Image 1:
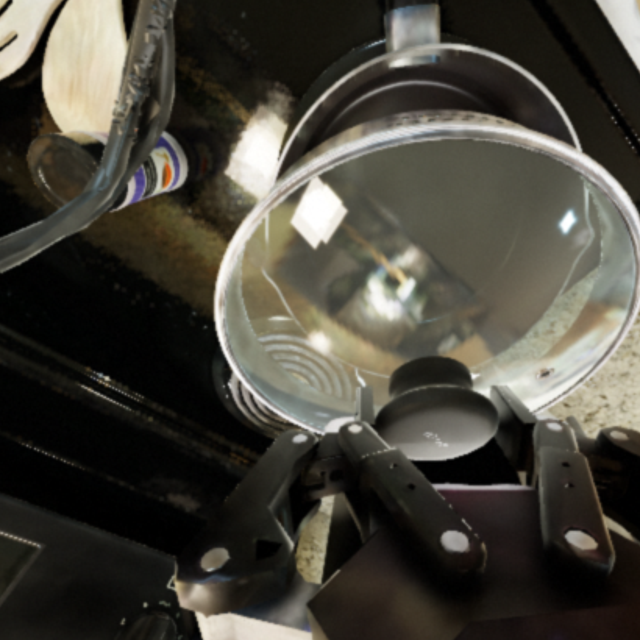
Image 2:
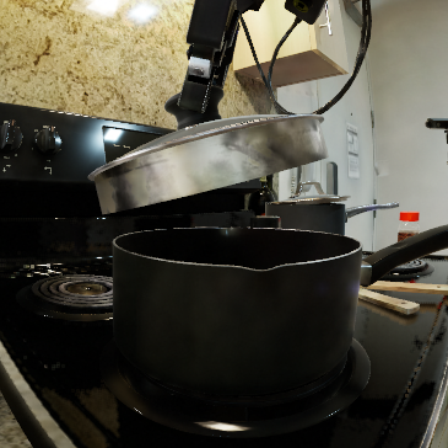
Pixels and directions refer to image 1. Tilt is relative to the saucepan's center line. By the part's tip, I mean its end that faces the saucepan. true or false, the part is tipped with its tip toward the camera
true
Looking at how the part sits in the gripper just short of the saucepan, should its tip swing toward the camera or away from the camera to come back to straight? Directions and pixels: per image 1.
Its tip should swing 14° away from the camera.
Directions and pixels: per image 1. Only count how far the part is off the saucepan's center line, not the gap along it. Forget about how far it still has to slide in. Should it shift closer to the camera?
Yes
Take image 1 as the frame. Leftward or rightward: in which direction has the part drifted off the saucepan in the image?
Leftward
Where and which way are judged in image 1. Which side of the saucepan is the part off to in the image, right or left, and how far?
Left, 12.6 mm
